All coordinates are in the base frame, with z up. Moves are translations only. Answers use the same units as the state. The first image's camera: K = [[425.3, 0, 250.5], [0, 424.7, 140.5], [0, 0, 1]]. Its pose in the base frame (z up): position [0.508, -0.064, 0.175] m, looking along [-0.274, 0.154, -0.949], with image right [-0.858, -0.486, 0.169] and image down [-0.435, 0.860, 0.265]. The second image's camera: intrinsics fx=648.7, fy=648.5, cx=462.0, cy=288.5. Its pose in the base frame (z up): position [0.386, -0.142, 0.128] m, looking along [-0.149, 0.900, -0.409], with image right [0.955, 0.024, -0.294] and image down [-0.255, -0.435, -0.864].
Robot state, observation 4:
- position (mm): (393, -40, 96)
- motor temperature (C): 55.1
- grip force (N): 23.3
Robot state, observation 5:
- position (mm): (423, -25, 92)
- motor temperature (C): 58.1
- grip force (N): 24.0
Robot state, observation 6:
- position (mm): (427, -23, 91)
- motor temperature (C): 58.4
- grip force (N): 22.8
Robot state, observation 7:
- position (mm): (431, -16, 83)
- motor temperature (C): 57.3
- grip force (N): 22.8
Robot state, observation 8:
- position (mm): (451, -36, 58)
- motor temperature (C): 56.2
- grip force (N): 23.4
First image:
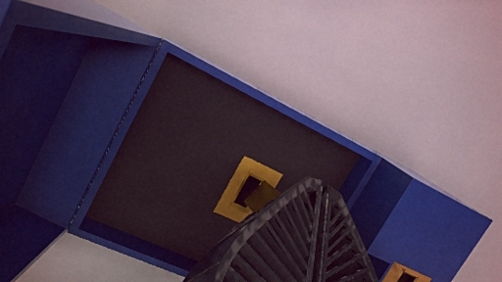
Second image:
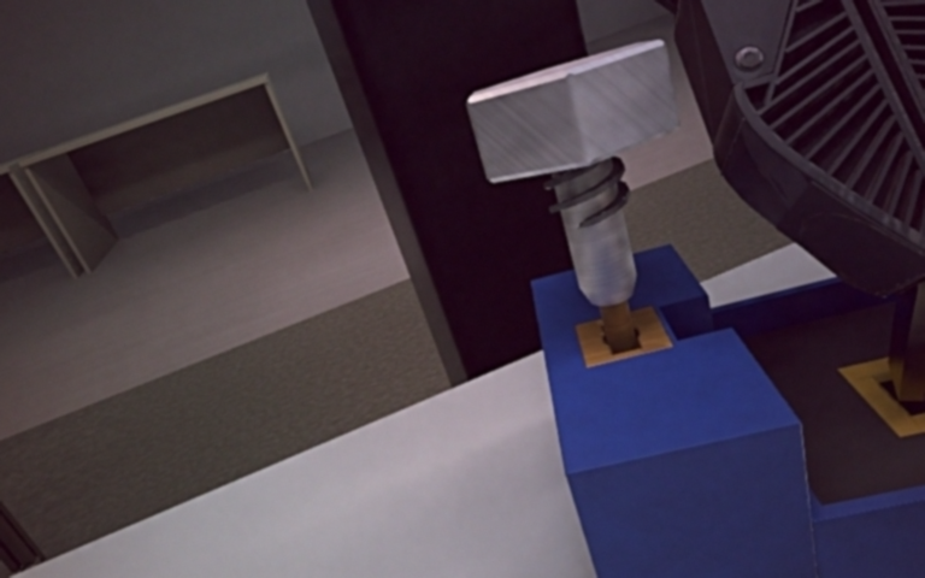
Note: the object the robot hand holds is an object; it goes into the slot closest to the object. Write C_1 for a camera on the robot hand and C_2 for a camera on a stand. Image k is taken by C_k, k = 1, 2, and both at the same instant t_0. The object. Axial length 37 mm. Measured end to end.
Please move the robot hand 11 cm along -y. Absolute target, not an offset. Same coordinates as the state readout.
(451, -146, 58)

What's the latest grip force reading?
23.4 N

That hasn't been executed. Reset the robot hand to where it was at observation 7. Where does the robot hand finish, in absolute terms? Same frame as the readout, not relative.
(431, -16, 83)

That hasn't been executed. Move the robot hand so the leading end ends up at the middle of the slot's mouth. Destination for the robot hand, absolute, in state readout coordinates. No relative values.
(453, -34, 53)
